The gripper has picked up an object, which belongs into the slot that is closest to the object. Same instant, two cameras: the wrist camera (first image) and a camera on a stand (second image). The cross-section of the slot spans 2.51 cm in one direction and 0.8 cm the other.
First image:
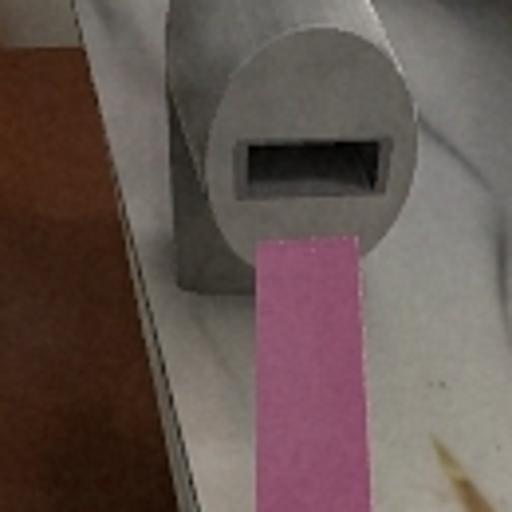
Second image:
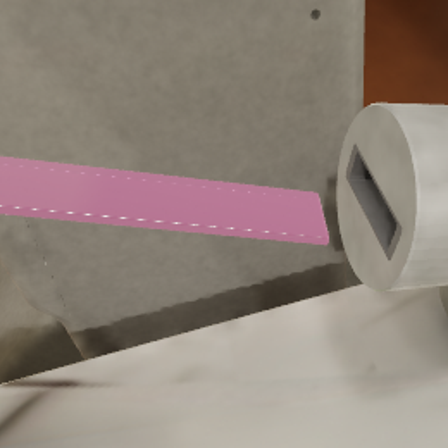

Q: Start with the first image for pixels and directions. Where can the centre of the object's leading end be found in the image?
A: (307, 243)

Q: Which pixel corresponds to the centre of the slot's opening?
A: (313, 168)

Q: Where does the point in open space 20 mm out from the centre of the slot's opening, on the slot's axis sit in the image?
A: (341, 240)

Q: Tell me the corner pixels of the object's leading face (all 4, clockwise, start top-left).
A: (255, 239), (357, 234), (358, 246), (256, 251)

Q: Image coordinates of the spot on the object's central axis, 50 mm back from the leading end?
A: (312, 442)

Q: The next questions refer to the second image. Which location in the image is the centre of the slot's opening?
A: (371, 200)

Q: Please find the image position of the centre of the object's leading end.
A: (324, 218)

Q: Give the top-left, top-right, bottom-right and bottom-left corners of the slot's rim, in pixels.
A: (357, 150), (397, 224), (386, 252), (348, 179)

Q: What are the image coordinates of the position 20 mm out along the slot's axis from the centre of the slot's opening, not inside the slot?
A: (286, 203)

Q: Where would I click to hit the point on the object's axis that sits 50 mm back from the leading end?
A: (90, 193)

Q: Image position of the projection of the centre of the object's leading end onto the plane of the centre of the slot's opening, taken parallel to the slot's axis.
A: (359, 216)

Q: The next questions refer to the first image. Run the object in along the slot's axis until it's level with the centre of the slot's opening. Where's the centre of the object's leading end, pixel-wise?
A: (295, 212)

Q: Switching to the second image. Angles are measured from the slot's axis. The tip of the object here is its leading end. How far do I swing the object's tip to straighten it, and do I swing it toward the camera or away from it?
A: 10.5°, away from the camera

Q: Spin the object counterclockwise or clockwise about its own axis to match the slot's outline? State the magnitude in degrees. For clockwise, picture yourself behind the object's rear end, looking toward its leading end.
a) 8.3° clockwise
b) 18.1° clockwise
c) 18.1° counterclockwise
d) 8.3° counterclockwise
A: a

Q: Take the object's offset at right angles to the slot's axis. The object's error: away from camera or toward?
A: Away from the camera.

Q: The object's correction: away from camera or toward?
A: Toward the camera.

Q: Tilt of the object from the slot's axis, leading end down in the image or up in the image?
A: Down

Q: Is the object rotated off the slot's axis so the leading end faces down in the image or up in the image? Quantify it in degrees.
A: Down, 8.3°
